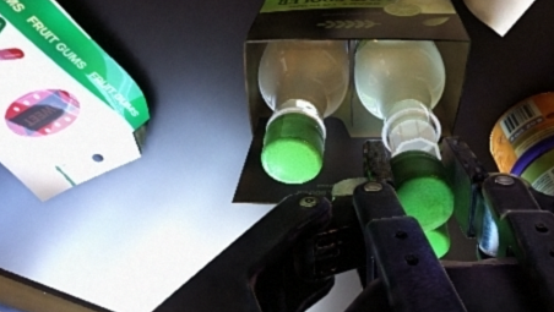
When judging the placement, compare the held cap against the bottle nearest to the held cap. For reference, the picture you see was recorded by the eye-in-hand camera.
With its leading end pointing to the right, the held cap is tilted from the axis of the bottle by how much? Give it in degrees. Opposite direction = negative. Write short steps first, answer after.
Leading end at (412, 180)
10 mm back along its center line: (417, 193)
If it were straight, that would be at (416, 197)
The difference has a component of 2.3 px to the right
At about 2.77 px/mm, that's 2.3 / 2.77 = 0.8 mm
Its back end leans asin(0.8 / 10) = 5° that way, so its leading end points to the left
Answer: -5
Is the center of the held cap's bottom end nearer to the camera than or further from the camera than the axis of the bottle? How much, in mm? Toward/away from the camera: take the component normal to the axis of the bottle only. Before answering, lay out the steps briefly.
Leading end at (412, 180), bottle at (416, 157)
Gap along the axis ≈ 16.8 mm
Pushed straight on, it lands at (407, 153)
Its miss has a component of 5.9 px nearer to the camera
Scale that way ≈ 1.89 px/mm
Offset = 5.9 / 1.89 = 3.1 mm
Answer: 3.1 mm nearer
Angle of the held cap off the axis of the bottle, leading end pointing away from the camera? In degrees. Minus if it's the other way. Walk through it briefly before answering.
If it were straight, the held cap would be seen about 41° from end-on
It's seen about 30° from end-on
Its back end leans 41 - 30 = 11° nearer to the camera, so its leading end points further from the camera
Answer: 11
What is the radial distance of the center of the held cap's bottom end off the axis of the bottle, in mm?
4.5
